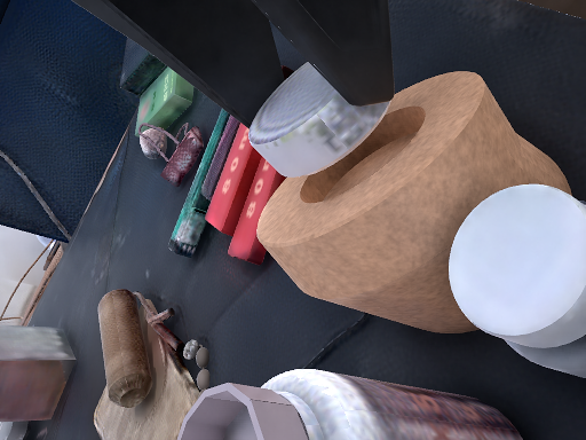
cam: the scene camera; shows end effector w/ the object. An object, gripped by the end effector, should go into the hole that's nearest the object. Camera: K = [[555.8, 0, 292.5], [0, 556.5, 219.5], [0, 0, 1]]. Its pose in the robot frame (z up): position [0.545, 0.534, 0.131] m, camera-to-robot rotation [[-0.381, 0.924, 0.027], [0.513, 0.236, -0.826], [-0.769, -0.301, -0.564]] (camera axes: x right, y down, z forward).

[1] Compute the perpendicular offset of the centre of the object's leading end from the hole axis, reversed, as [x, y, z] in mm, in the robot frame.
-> [-0.4, 2.0, 0.3]
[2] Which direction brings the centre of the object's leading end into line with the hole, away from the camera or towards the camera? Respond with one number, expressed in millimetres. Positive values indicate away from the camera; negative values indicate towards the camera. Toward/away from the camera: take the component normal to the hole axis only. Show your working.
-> Leading end at (335,128), hole at (359,153)
Gap along the axis ≈ 8.7 mm
Pushed straight in, it lands at (355,154)
Its miss has a component of 1.9 px away from the camera
Scale that way ≈ 1.11 px/mm
Offset = 1.9 / 1.11 = 1.7 mm
So: -1.7
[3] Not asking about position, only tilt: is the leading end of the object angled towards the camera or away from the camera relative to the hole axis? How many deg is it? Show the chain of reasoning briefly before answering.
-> If it were straight, the object would be seen about 77° from end-on
It's seen about 68° from end-on
Its tail end leans 77 - 68 = 9° towards the camera, so its leading end points away from the camera
So: Away, 9 deg
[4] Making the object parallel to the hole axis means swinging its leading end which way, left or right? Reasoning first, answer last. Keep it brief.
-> Leading end at (335,128)
10 mm back along its center line: (311,99)
If it were straight, that would be at (312,96)
The difference has a component of 2.0 px left
At about 4.06 px/mm, that's 2.0 / 4.06 = 0.5 mm
Its tail end leans asin(0.5 / 10) = 3° that way, so its leading end points right
So: Left
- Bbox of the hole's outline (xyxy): [300, 106, 425, 203]
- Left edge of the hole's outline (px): (299,198)
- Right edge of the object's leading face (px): (393,80)
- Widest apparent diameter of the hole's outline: 152 px
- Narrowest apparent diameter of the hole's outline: 44 px
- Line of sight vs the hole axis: 73 deg
